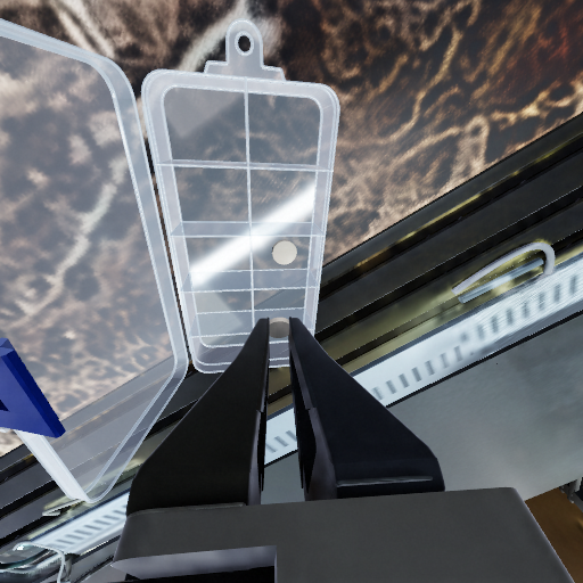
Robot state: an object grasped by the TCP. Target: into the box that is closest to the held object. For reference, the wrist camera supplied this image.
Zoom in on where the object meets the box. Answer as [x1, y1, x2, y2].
[190, 230, 350, 390]
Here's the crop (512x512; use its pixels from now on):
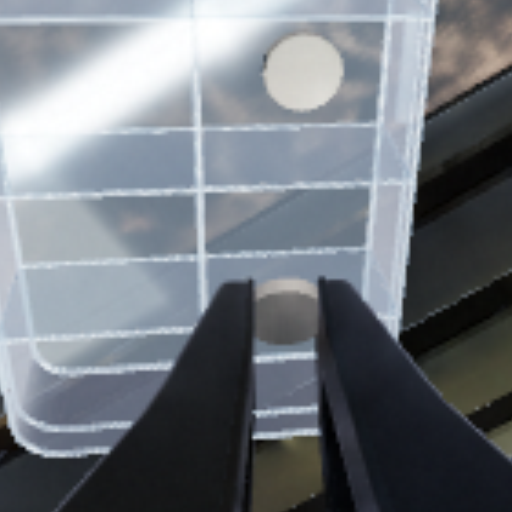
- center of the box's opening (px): (306, 257)
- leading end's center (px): (284, 299)
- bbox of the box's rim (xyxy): [203, 183, 411, 326]
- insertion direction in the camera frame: [-0.16, -0.50, 0.85]
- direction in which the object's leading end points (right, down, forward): [-0.08, -0.67, 0.73]
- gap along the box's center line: 6.2 mm
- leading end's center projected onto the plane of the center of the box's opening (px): (279, 274)
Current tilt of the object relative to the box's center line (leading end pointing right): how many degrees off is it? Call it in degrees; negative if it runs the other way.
7
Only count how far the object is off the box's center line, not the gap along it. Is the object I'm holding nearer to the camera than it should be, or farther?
It's farther than it should be.
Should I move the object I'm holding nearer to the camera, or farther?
I should move it nearer.
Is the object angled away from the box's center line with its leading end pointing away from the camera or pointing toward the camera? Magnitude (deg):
toward, 11°
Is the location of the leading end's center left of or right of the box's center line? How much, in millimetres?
left, 4.5 mm
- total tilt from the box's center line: 13°
